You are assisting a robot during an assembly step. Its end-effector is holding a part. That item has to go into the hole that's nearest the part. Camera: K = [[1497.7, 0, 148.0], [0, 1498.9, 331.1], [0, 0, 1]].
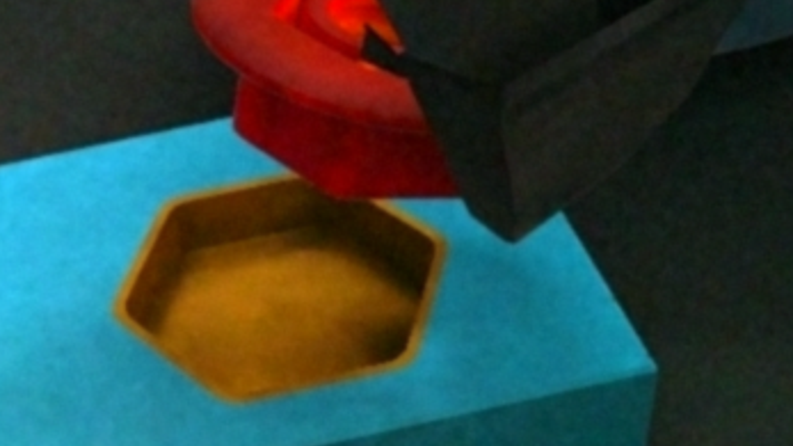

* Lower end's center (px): (368, 133)
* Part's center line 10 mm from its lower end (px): (389, 38)
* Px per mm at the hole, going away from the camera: 6.5
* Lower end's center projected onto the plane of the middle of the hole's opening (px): (371, 267)

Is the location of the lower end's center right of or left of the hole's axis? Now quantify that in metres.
0.0094 m right

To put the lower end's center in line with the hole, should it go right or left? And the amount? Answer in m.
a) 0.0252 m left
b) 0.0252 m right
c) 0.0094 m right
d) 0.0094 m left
d

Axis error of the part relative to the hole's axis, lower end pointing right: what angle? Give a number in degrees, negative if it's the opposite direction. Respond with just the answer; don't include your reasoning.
-13

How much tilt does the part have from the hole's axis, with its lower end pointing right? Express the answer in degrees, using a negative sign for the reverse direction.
-13

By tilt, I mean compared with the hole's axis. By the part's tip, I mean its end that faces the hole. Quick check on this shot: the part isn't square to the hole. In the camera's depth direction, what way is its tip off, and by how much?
Toward the camera, 8°

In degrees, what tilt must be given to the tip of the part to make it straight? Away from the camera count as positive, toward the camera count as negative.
+8°
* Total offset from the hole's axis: 0.0094 m
